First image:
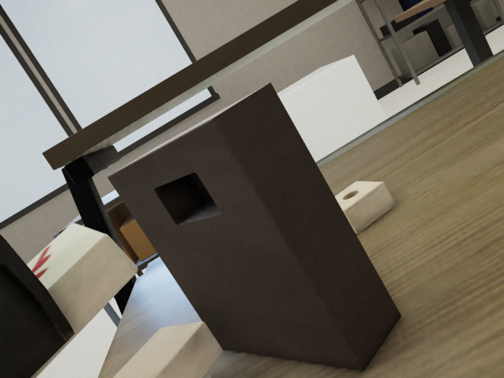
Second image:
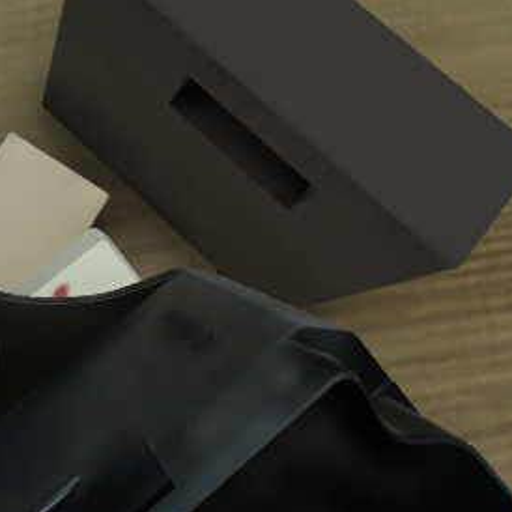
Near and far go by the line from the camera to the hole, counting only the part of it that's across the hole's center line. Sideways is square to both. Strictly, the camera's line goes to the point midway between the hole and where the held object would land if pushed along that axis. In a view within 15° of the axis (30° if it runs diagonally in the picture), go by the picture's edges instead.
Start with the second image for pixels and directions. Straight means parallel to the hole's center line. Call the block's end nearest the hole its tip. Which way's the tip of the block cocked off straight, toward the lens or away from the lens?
Toward

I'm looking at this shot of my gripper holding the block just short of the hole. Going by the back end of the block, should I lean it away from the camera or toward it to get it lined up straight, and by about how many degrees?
Toward the camera, 11°

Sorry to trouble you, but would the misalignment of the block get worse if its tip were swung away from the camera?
No

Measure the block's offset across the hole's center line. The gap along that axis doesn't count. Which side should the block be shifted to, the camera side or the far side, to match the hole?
The far side, 5 mm.

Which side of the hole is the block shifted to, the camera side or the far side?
The camera side, 5 mm.

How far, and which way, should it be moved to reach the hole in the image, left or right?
6 mm left

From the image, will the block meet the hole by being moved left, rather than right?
Yes

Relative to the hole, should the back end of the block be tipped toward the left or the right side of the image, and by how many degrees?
Toward the right side, 7 degrees
